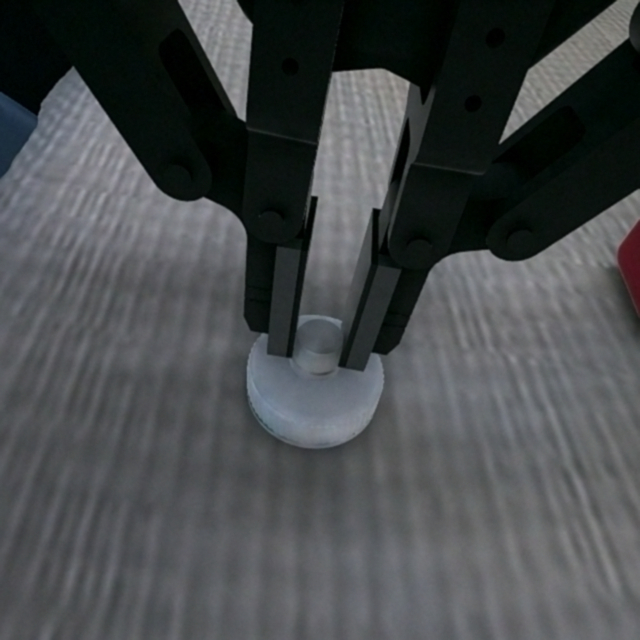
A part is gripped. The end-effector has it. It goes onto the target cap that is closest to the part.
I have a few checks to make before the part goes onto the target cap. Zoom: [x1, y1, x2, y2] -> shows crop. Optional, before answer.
[160, 240, 450, 530]
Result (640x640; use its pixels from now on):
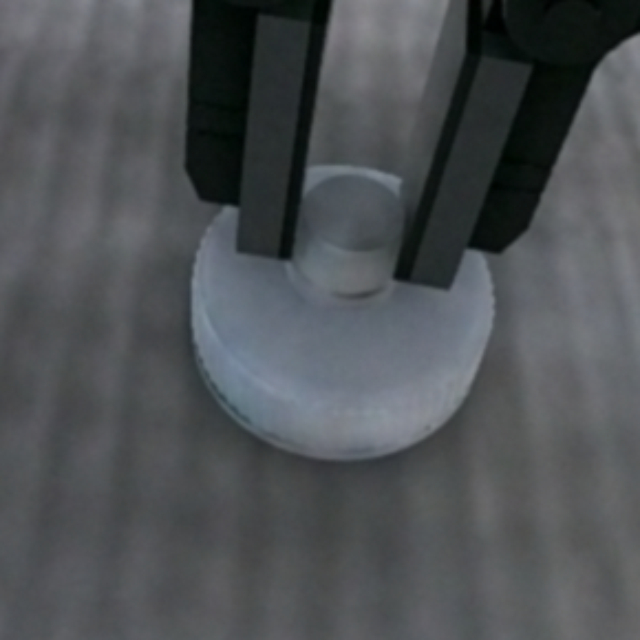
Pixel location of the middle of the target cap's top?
[346, 273]
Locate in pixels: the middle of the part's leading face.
[342, 266]
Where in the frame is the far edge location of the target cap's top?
[367, 163]
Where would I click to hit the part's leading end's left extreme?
[286, 254]
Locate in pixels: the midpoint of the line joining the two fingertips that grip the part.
[358, 177]
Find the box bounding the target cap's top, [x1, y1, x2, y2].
[197, 162, 492, 407]
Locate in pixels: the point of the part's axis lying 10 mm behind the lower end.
[353, 214]
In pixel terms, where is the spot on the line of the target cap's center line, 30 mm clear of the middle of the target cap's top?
[378, 106]
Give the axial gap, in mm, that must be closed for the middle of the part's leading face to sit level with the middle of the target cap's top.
1.2 mm
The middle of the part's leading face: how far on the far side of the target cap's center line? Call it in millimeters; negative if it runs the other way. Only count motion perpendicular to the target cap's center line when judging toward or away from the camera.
0.1
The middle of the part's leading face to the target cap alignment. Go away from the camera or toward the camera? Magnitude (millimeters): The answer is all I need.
toward, 0.1 mm
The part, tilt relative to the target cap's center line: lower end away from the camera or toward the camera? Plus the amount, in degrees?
toward, 2°
